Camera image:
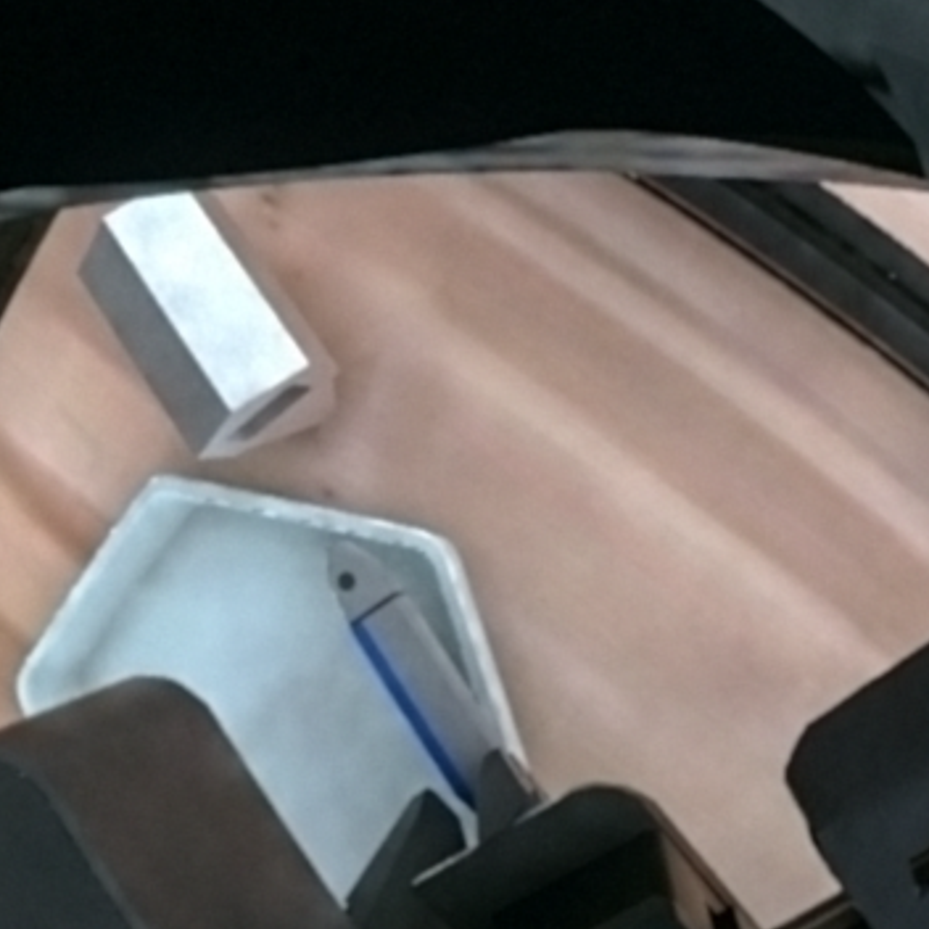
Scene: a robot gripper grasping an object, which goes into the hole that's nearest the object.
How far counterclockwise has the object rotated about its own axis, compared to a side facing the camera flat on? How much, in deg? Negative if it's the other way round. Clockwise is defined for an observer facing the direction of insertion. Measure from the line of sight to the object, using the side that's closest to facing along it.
18
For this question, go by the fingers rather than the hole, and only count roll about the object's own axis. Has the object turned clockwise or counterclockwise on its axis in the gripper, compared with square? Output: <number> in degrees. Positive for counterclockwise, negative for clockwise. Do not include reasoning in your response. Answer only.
-1
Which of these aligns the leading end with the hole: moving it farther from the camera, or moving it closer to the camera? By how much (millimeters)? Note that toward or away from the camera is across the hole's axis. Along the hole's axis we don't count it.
4.9 mm closer
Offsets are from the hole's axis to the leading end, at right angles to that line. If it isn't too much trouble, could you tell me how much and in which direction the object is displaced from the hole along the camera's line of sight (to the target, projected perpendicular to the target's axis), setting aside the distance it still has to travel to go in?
4.9 mm away from the camera
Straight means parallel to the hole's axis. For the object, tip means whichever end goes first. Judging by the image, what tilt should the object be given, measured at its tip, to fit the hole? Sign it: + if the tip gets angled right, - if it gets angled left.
-3°
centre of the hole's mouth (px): [269, 413]
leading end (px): [335, 543]
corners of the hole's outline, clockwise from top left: [221, 441], [291, 383], [315, 386], [248, 441]
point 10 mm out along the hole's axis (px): [297, 454]
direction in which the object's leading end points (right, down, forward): [-0.54, -0.84, 0.04]
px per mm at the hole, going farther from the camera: 1.3
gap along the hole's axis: 28.1 mm
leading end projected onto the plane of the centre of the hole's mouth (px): [257, 429]
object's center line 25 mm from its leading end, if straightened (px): [408, 648]
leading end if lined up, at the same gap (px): [349, 530]
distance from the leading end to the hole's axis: 6.2 mm
